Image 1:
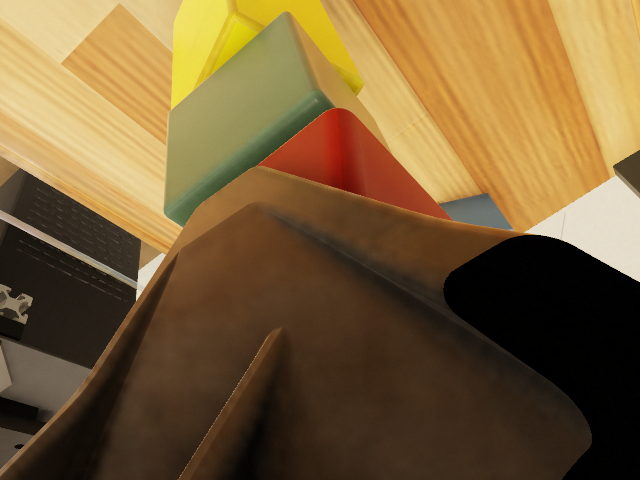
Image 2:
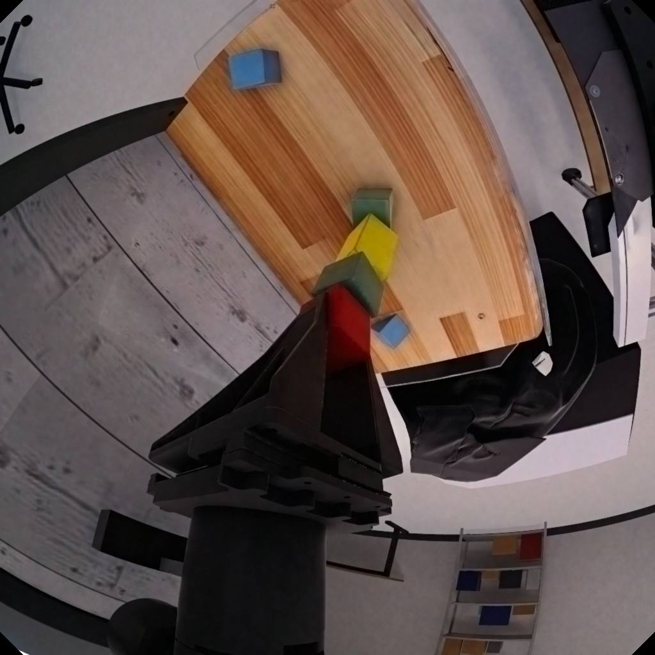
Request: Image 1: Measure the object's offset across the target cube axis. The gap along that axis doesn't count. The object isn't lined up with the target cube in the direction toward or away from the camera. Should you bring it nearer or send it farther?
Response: Farther

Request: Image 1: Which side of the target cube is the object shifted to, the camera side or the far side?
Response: The camera side, 0.7 mm.

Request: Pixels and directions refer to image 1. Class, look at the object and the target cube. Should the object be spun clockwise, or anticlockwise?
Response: clockwise

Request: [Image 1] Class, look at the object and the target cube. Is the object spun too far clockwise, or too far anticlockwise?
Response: anticlockwise

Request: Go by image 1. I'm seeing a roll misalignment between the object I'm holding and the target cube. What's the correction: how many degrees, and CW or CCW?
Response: 5° CW

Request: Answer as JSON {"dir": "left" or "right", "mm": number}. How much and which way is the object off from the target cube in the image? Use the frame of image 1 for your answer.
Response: {"dir": "right", "mm": 3.5}

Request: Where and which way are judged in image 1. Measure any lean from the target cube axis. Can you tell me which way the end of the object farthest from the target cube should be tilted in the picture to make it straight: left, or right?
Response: Right

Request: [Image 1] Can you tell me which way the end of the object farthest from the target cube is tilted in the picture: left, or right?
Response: Left

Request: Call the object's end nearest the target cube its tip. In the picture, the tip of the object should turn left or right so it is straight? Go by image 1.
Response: left

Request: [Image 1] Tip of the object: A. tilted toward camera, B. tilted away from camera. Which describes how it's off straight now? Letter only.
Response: B

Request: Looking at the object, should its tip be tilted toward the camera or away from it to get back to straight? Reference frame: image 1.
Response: toward
